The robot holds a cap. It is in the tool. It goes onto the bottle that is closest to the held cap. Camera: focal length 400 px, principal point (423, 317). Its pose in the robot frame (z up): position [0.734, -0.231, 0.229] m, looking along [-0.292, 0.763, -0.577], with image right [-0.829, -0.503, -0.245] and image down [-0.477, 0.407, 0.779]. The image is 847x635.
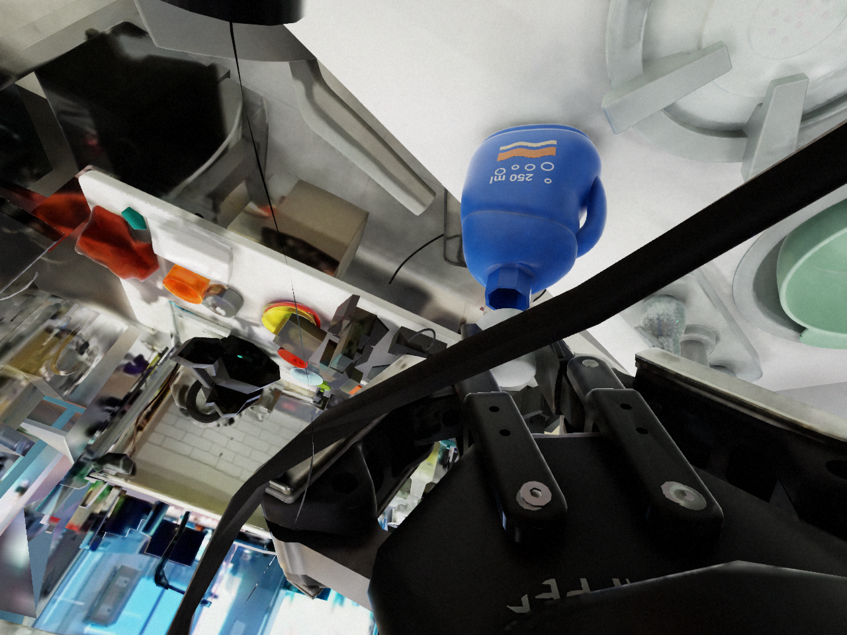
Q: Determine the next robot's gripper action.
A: Tilt the cap's tail end 14.1° left and 3.6° farther from the camera, pivoting on its leading end. Move the cap 4.1 mm closer to the camera. Then guide it straight on.
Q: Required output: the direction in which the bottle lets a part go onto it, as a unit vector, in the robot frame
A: [0.00, 0.00, -1.00]
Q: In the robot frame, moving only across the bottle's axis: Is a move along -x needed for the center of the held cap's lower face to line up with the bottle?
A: No
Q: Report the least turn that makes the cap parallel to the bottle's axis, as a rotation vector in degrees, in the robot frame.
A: [-11, 10, 0]
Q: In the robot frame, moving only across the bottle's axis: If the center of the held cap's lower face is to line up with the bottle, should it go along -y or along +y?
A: -y
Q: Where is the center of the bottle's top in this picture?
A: (507, 300)
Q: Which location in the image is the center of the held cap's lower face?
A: (504, 327)
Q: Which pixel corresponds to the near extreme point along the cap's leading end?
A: (506, 307)
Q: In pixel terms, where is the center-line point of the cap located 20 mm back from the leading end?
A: (510, 367)
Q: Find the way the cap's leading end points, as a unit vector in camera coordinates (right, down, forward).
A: [0.00, -0.76, 0.65]
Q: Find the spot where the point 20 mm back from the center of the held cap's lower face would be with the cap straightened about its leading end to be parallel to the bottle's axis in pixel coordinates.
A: (497, 367)
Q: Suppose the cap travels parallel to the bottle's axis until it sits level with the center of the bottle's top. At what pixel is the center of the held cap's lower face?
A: (507, 307)
